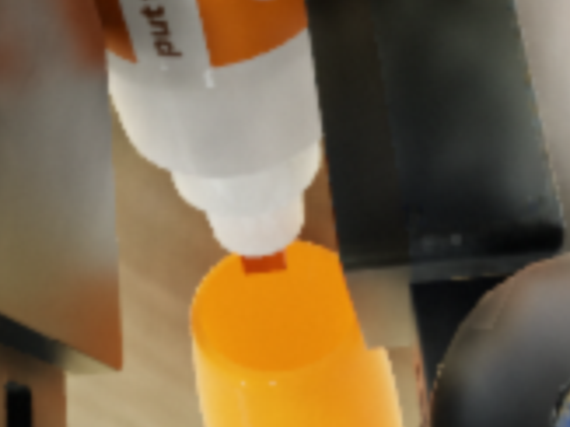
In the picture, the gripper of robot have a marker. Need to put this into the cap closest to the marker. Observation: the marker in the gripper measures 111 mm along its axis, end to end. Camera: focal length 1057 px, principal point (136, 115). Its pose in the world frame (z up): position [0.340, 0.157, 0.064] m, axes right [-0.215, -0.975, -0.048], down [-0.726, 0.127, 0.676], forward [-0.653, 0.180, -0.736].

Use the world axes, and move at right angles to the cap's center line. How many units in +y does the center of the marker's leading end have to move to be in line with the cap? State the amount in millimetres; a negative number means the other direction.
-0.4
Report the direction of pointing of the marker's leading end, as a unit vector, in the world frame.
[-1.00, 0.00, -0.02]
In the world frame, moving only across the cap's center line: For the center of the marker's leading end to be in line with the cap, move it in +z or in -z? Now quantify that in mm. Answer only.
+z, 3.0 mm
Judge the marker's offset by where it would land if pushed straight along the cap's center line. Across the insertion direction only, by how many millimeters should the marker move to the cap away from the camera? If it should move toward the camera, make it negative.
-3.1 mm
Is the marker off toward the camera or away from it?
away
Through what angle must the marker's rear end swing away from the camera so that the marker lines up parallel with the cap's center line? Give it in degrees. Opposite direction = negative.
1
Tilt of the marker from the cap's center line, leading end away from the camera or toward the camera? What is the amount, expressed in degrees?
Away, 1°
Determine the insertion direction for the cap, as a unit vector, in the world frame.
[-1.00, 0.00, 0.00]
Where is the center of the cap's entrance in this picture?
(277, 305)
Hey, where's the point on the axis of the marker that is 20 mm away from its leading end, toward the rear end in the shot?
(230, 83)
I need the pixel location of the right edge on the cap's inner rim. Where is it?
(353, 291)
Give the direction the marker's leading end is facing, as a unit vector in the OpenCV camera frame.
[0.21, 0.72, 0.66]
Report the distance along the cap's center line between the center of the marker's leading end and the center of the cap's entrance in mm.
2.6 mm
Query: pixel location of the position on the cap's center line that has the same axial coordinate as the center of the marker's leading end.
(273, 286)
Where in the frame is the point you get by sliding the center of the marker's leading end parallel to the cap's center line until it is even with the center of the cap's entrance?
(270, 277)
